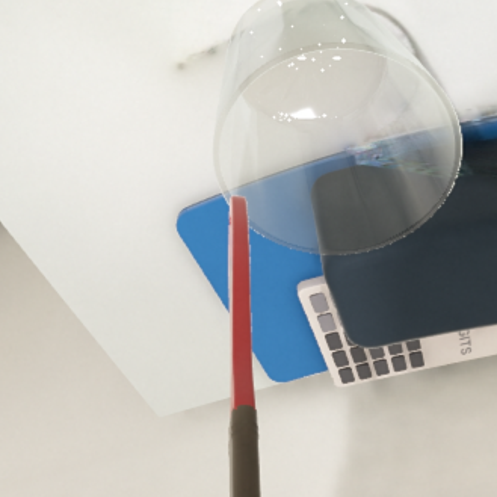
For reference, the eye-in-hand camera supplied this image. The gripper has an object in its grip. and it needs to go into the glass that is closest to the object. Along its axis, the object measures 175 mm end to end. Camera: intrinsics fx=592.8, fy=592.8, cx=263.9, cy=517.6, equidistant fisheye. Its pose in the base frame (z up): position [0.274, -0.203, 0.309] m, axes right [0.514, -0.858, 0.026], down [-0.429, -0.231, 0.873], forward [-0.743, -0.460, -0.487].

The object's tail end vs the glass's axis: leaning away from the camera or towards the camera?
Away

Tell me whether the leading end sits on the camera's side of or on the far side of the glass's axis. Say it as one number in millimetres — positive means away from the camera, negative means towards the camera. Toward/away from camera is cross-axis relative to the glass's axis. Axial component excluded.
11

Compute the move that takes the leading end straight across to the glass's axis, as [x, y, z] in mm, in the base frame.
[30.6, -21.1, 0.0]

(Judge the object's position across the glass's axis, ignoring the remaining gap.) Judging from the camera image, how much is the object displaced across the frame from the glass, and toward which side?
35 mm toward the left

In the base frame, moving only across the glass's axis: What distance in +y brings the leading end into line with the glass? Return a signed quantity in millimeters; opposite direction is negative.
-21

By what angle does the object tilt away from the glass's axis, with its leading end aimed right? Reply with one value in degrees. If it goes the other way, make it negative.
-1

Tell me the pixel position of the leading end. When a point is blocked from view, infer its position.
(237, 198)

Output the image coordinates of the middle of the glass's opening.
(339, 158)

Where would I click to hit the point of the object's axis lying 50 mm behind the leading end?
(239, 291)

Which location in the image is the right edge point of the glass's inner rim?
(456, 154)

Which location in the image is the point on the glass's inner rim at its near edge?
(331, 49)

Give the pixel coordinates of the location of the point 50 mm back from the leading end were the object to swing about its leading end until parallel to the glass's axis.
(236, 286)

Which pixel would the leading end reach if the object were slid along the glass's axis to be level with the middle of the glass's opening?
(237, 197)
